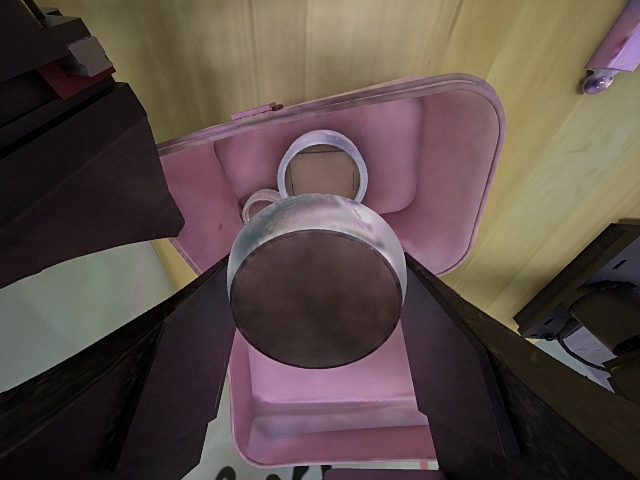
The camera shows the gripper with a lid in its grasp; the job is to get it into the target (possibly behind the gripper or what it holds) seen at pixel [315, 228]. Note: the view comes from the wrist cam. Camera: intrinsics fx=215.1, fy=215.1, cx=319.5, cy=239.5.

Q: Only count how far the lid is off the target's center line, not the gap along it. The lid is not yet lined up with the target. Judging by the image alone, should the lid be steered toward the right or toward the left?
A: Toward the left
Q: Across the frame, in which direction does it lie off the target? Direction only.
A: right
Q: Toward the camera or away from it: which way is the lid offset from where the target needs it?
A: Toward
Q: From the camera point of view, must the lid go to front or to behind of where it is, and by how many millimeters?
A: To behind, 1.2 mm
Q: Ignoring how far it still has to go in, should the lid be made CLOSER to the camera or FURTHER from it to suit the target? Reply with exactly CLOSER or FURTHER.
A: FURTHER
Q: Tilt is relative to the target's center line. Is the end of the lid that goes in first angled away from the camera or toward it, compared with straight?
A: away
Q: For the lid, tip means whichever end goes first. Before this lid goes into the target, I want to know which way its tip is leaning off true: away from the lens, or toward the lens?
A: Away from the lens
